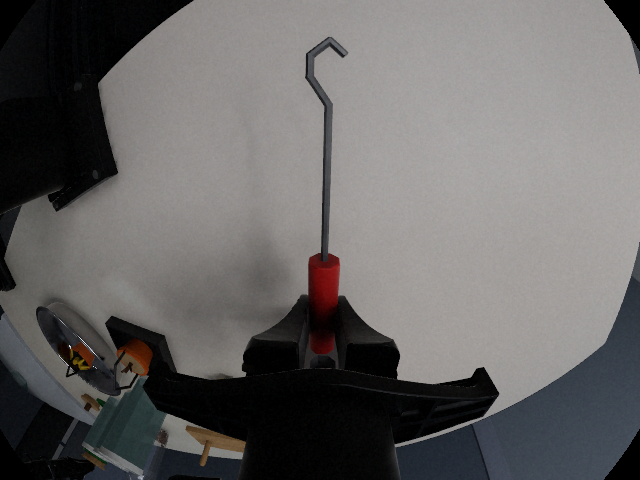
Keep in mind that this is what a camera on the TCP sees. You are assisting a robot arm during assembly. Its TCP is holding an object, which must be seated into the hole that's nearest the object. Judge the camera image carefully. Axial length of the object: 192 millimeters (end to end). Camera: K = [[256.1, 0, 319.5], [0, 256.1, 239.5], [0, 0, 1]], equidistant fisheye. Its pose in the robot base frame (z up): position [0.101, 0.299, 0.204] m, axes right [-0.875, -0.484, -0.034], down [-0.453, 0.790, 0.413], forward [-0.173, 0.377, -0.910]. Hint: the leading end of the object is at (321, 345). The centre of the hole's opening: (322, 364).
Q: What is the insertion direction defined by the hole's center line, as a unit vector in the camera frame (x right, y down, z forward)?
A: [-0.04, 0.91, 0.41]

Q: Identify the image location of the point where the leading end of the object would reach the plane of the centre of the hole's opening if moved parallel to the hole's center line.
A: (320, 362)

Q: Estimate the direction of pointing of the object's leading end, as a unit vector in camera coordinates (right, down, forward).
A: [-0.02, 0.90, 0.44]

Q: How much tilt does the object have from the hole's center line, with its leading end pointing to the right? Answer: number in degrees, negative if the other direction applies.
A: 1

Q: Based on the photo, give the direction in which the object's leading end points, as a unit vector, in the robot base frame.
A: [-0.47, 0.88, -0.03]

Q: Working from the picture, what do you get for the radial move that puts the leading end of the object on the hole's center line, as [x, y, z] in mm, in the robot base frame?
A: [-1.8, -0.9, 2.6]

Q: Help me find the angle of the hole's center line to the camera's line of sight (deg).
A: 38°

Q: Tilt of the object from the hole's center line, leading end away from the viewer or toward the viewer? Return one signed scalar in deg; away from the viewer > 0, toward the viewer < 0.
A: 2

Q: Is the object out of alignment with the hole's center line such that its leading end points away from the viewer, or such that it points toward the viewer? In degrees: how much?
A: Away, 2°

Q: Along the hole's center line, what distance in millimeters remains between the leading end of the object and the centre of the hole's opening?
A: 20.4 mm

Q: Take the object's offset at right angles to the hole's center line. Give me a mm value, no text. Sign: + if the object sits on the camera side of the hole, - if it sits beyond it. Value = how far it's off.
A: -2.5

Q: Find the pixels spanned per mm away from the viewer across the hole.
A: 1.0

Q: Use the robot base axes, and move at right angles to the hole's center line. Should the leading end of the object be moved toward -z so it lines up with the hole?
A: No

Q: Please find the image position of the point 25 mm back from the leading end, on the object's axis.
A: (322, 322)
